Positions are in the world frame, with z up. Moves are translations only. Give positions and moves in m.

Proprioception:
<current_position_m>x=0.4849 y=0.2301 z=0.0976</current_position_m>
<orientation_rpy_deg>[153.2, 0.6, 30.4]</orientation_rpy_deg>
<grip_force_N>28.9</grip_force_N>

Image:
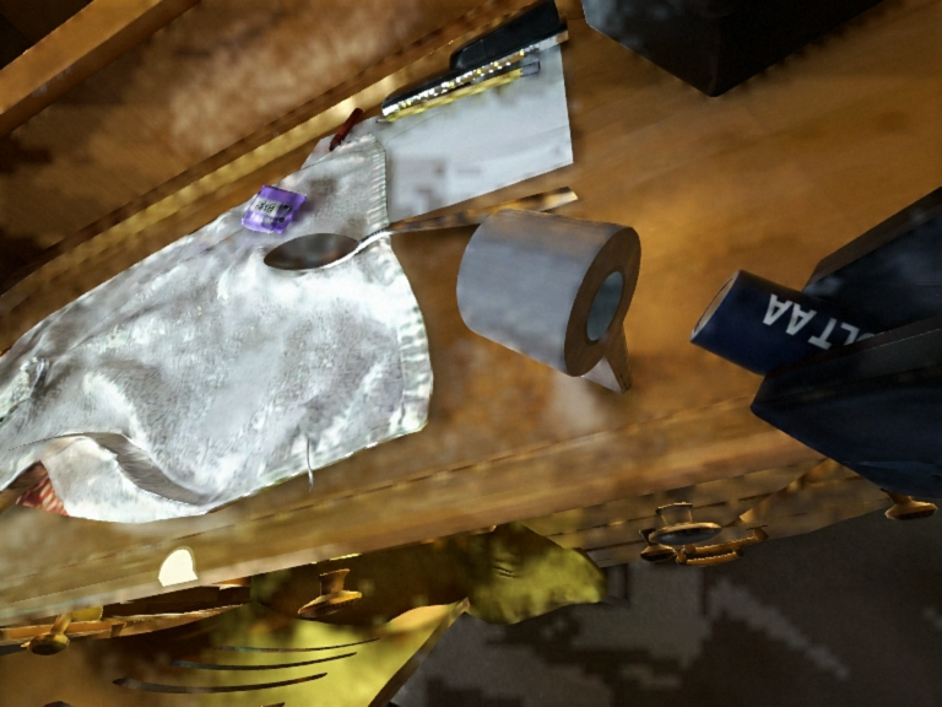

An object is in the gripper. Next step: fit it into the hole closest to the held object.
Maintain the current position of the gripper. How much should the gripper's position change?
x=0.0000 y=0.0000 z=0.0000
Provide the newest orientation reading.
[153.2, 0.6, 30.4]
